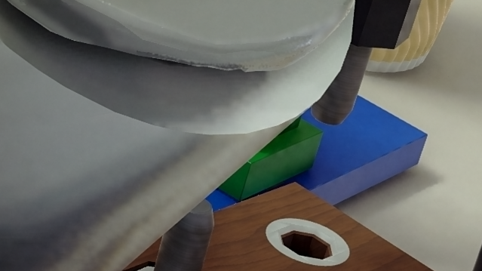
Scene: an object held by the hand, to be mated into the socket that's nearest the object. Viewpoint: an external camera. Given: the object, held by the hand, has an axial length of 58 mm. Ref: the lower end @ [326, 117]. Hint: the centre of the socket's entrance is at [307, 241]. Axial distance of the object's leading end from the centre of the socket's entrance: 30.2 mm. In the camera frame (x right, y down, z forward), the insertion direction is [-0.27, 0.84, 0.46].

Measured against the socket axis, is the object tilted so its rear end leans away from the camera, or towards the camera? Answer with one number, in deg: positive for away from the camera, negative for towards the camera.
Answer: 0.5

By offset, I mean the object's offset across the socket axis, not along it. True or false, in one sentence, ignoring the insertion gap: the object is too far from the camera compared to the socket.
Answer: True, it is too far from the camera.

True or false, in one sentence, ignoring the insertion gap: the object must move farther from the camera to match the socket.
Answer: False, it must not move farther from the camera.

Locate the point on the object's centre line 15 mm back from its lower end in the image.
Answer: [345, 60]

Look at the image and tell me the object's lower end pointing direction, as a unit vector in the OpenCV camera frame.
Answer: [-0.28, 0.84, 0.46]

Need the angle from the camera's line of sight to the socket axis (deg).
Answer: 61.7

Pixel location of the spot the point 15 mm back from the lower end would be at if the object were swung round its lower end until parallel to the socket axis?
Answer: [344, 60]

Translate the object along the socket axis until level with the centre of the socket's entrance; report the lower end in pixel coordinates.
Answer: [290, 229]
